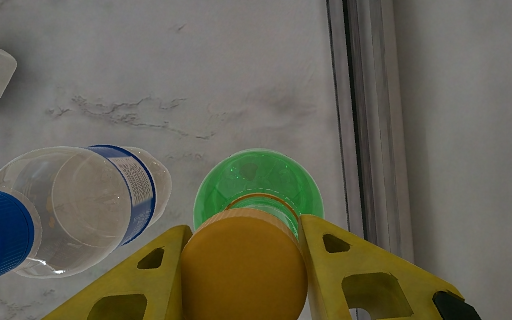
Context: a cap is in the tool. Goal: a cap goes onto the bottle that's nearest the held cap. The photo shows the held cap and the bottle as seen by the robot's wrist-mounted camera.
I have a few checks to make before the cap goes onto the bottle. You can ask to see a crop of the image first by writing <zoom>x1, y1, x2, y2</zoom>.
<zoom>190, 150, 360, 320</zoom>
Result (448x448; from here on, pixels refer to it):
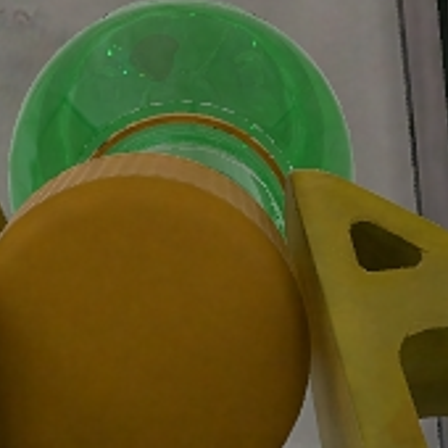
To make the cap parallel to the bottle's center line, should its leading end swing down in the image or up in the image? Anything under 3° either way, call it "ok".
ok
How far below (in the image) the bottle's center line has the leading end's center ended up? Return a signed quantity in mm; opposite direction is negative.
-0.4
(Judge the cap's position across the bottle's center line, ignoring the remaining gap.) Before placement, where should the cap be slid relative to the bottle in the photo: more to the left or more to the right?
It should be slid more to the right.
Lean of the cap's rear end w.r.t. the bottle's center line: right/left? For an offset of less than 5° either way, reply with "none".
none
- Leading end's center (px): (141, 311)
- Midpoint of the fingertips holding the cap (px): (133, 208)
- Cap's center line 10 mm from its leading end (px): (135, 345)
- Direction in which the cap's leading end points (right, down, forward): [0.02, -0.01, 1.00]
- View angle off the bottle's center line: 14°
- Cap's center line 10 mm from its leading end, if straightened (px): (137, 347)
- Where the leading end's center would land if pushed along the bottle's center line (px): (148, 252)
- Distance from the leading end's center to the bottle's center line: 3.8 mm
